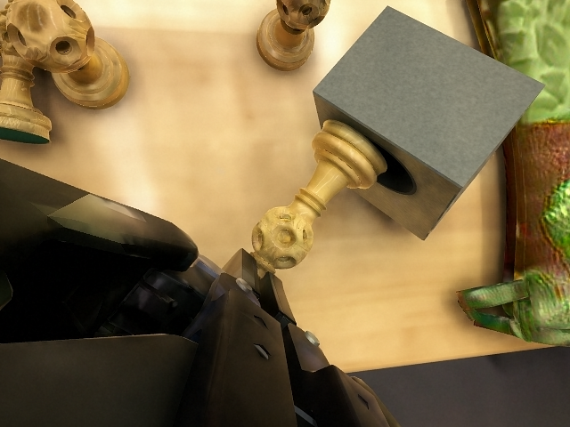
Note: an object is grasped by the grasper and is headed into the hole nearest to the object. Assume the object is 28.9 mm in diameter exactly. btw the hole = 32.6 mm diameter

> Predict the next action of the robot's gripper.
Shift the object 10.0 mm right and 1.9 mm to the far side. Then guide it straight in.
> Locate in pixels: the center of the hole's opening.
[375, 163]
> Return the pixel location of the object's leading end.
[354, 147]
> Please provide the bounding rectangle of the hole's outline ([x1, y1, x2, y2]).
[341, 132, 413, 192]
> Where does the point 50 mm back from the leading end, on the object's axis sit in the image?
[268, 253]
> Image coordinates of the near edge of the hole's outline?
[387, 152]
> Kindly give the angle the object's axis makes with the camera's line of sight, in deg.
70 degrees
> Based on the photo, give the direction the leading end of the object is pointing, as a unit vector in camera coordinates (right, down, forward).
[0.63, -0.77, 0.10]
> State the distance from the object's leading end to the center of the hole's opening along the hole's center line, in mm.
0.9 mm
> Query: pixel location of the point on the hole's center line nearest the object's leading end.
[374, 165]
